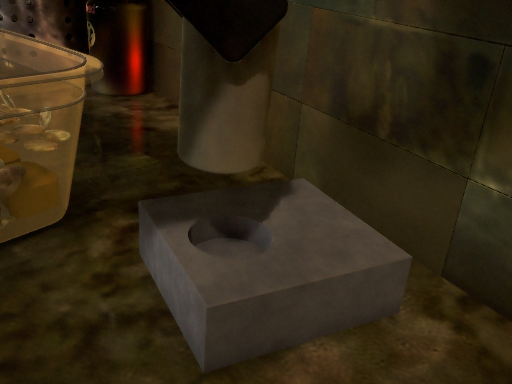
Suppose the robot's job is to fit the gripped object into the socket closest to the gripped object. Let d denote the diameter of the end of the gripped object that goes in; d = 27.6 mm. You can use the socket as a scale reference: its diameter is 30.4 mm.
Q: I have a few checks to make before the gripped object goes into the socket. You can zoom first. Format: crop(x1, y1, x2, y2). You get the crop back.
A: crop(50, 0, 350, 300)
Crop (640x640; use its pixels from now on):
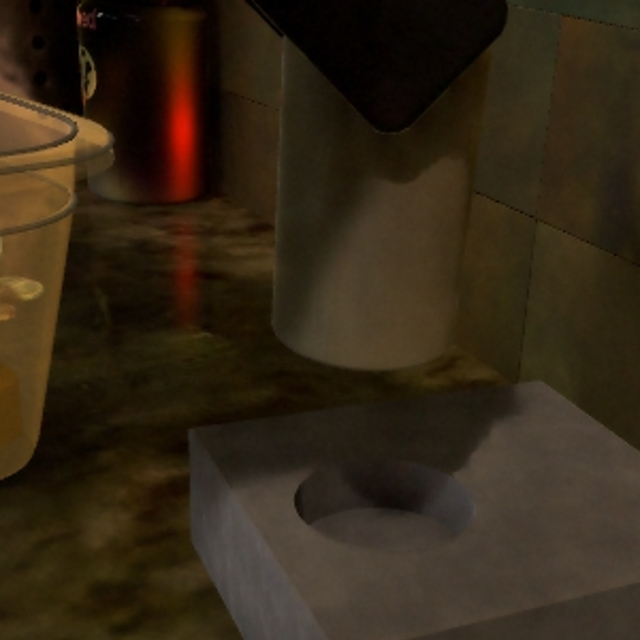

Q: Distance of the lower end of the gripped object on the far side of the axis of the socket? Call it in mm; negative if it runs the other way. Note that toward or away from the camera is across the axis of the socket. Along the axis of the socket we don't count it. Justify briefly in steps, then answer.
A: Lower end at (363, 331), socket at (385, 501)
Gap along the axis ≈ 31.0 mm
Pushed straight in, it lands at (354, 509)
Its miss has a component of 9.7 px nearer to the camera
Scale that way ≈ 3.05 px/mm
Offset = 9.7 / 3.05 = 3.2 mm
Answer: -3.2

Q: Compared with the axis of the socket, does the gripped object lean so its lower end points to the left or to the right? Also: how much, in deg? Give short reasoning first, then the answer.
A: Lower end at (363, 331)
20 mm back along its center line: (373, 204)
If it were straight, that would be at (369, 200)
The difference has a component of 4.4 px to the right
At about 7.03 px/mm, that's 4.4 / 7.03 = 0.6 mm
Its top leans asin(0.6 / 20) = 2° that way, so its lower end points to the left
Answer: left, 2°

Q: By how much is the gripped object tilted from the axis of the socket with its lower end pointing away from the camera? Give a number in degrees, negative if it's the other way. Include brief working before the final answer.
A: If it were straight, the gripped object would be seen about 69° from end-on
It's seen about 65° from end-on
Its top leans 69 - 65 = 4° nearer to the camera, so its lower end points further from the camera
Answer: 4

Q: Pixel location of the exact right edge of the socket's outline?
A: (476, 505)

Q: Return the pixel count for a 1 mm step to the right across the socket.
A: 6.0

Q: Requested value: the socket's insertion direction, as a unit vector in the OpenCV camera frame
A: [-0.08, 0.91, 0.42]

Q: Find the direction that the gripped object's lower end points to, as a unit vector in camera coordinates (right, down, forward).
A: [-0.11, 0.87, 0.48]
